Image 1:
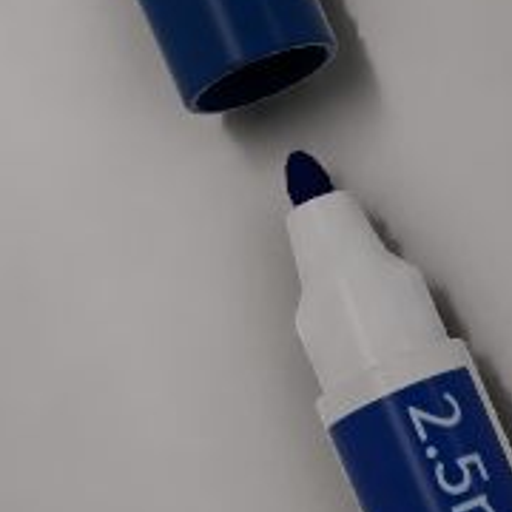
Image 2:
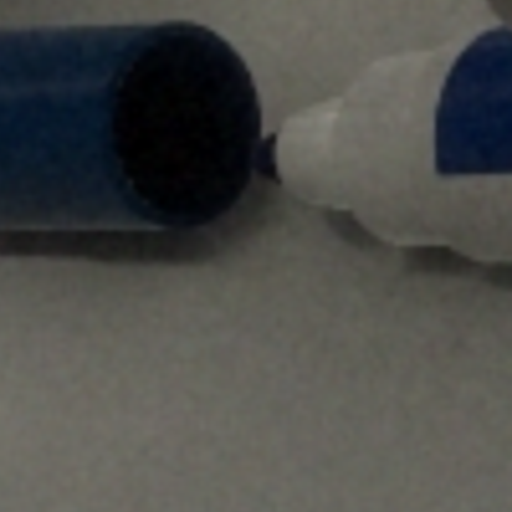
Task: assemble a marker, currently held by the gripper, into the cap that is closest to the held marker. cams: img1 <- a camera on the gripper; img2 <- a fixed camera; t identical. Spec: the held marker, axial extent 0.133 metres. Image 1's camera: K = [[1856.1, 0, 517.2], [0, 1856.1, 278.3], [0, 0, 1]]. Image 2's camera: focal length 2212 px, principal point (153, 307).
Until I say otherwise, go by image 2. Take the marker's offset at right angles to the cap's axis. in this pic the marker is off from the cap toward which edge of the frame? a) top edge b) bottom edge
b

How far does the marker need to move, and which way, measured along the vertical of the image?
2.5 mm toward the top

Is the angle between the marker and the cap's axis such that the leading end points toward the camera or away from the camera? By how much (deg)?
away, 1°

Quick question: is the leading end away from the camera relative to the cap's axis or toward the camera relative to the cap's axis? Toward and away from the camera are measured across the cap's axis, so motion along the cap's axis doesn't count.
away
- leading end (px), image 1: (294, 151)
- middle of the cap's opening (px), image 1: (262, 79)
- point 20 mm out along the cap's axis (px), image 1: (343, 263)
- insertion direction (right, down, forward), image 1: [-0.41, -0.91, 0.11]
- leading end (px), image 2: (258, 158)
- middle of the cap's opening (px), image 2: (184, 126)
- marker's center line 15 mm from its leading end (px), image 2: (395, 150)
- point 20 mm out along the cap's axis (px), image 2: (363, 122)
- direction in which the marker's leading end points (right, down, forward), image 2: [-0.60, -0.02, 0.80]
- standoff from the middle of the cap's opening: 7.3 mm
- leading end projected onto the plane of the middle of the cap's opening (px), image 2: (197, 158)
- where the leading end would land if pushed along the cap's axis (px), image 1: (265, 85)
